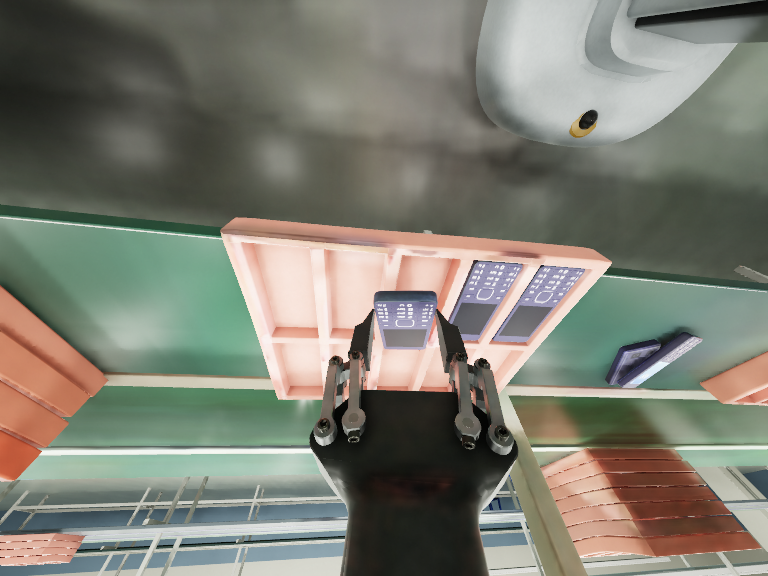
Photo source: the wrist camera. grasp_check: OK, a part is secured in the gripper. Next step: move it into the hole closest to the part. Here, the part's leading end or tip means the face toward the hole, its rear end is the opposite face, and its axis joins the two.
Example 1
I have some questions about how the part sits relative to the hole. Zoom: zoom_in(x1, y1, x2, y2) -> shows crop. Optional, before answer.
zoom_in(330, 210, 510, 390)
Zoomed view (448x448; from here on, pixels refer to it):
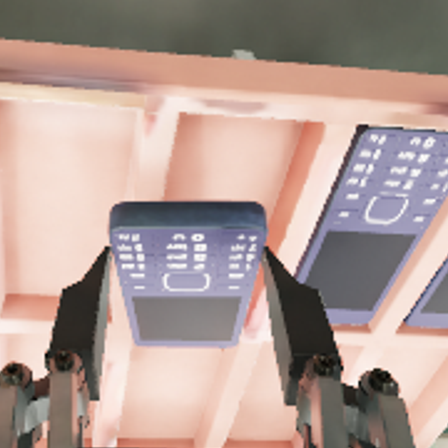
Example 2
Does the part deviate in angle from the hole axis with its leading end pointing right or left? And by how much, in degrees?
8° right
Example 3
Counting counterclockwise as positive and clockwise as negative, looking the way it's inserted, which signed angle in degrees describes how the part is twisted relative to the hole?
11°
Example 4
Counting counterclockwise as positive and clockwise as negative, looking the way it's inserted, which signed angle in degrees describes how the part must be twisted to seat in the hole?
-11°
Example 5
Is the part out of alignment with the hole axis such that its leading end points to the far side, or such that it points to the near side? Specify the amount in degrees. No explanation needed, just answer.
17° to the near side
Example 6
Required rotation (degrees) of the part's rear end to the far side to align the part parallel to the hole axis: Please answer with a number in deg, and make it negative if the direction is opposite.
-17
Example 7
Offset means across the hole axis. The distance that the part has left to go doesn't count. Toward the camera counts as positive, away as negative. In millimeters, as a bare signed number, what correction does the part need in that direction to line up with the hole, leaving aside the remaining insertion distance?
-6
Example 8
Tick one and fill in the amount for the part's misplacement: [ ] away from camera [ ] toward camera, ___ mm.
Toward camera, 6 mm
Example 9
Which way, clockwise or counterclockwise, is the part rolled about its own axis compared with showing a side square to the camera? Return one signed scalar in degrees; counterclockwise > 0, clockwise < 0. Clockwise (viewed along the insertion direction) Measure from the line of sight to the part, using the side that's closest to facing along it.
-1
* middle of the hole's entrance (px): (217, 239)
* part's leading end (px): (185, 273)
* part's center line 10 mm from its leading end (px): (186, 295)
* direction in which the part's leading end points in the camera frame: [0.03, -0.85, 0.53]
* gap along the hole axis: 23 mm
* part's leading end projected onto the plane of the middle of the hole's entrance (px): (180, 237)
